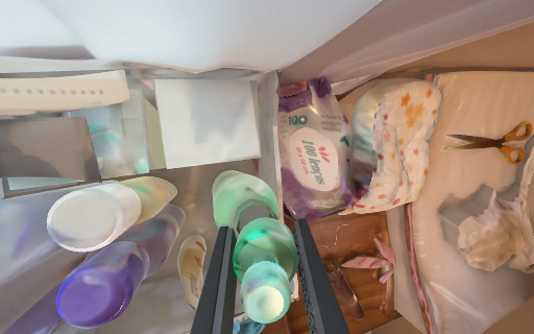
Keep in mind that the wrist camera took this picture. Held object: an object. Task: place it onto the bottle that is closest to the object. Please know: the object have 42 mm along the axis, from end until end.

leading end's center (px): (265, 244)
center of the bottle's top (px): (257, 223)
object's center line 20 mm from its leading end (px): (265, 266)
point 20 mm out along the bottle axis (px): (266, 234)
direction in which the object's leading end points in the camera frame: [0.00, -0.11, 0.99]
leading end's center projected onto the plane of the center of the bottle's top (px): (259, 236)
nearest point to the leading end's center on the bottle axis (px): (263, 230)
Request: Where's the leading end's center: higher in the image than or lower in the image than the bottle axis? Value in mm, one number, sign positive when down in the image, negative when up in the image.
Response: 8.5
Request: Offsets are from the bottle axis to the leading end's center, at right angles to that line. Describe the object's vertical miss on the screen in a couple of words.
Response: Too far down
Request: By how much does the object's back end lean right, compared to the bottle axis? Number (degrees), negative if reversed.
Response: -16
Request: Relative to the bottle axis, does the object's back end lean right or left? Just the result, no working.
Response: left
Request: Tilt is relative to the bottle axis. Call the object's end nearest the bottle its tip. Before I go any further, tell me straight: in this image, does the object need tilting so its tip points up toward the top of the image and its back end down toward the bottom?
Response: No
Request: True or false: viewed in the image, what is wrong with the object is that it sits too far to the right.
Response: True
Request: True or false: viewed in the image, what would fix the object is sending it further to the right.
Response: False
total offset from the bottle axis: 8.6 mm
